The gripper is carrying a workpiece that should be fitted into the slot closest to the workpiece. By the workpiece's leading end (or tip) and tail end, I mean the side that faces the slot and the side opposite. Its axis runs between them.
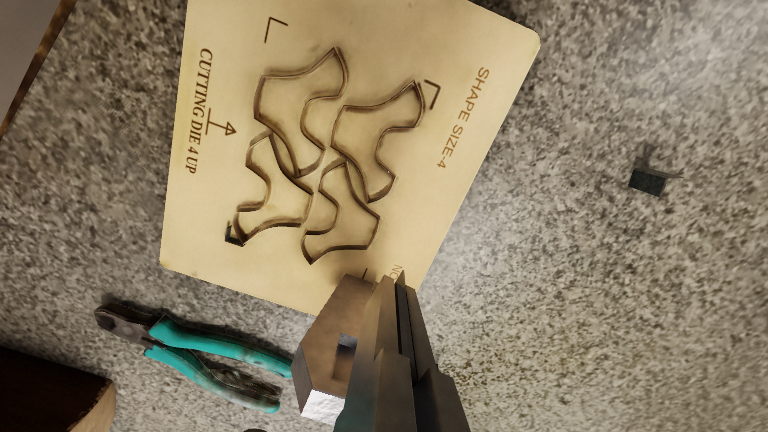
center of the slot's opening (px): [347, 357]
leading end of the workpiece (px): [381, 298]
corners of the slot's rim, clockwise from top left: [340, 332], [361, 339], [354, 386], [329, 378]
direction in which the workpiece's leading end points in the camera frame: [-0.49, 0.86, 0.15]
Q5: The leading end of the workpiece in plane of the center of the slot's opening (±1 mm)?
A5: no
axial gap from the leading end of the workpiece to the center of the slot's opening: 37.1 mm
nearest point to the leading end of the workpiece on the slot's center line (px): [375, 295]
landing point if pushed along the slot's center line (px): [351, 360]
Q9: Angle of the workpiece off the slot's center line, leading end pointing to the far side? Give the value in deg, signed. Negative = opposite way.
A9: -12
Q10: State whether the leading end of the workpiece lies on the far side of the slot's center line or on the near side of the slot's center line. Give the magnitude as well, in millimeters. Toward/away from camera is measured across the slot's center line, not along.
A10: near side, 0.3 mm
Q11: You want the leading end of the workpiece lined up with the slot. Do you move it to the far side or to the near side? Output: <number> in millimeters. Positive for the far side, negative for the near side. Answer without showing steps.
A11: 0.3
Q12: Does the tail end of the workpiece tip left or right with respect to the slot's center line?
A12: right
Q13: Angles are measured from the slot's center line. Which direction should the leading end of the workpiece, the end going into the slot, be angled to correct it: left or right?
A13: right
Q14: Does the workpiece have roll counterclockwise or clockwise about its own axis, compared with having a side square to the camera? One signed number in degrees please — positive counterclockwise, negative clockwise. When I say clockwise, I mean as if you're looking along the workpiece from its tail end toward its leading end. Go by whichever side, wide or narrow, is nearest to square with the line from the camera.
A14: 10
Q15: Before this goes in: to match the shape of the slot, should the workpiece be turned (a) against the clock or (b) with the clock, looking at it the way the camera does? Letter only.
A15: a
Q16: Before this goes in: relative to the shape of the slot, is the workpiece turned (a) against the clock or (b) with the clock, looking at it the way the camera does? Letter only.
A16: b
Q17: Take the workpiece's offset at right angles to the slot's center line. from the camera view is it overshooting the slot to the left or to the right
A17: to the right
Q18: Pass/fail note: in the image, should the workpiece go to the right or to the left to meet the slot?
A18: To the left
